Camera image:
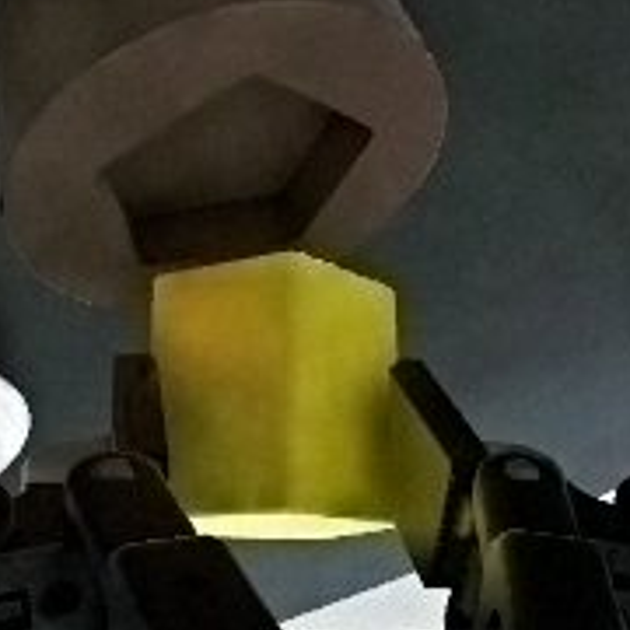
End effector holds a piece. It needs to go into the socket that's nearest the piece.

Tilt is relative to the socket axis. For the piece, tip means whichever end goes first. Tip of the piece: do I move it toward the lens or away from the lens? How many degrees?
Away from the lens, 10.0°

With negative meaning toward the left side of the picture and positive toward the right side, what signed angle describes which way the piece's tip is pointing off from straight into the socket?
+18.8°

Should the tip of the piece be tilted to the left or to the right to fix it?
The tip should be tilted to the left.

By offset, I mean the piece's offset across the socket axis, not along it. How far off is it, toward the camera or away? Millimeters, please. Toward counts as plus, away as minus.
-20.0 mm

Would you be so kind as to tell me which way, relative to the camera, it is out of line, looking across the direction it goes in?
Away from the camera

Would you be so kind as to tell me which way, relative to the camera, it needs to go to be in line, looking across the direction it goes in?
Toward the camera
